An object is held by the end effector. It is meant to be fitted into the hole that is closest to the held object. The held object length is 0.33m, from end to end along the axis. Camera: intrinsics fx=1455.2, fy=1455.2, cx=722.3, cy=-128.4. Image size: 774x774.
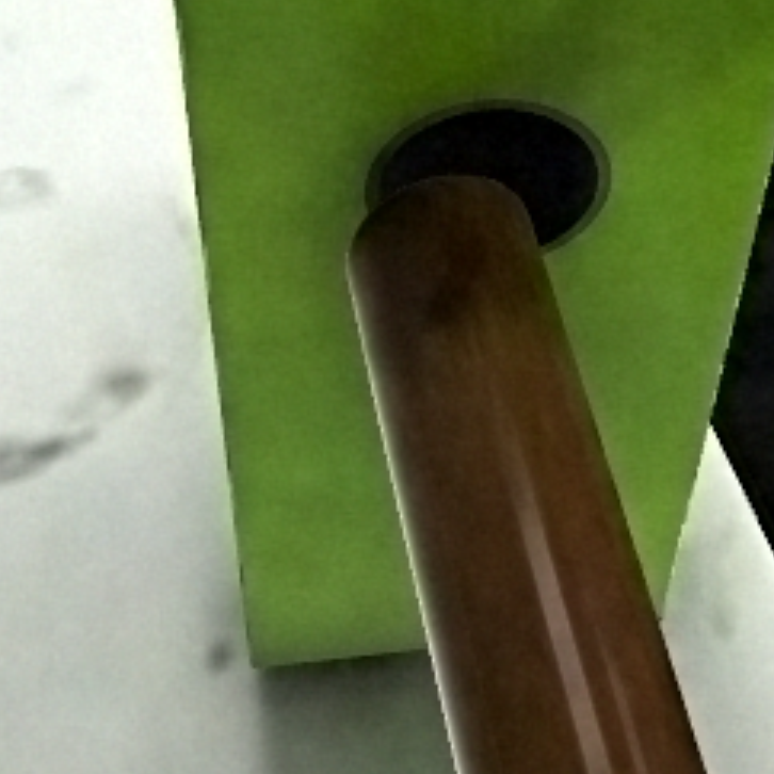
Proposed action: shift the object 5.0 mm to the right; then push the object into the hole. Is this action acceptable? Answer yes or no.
No. Swing the object's tail end 11° to the left, pivoting on its leading end. Then make that move, and push it straight in.
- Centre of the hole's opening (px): [490, 188]
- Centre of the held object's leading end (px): [434, 224]
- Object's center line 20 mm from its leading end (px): [487, 426]
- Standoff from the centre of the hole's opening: 4.4 mm
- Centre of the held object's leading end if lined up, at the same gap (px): [492, 227]
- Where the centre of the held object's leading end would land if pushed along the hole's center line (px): [433, 185]
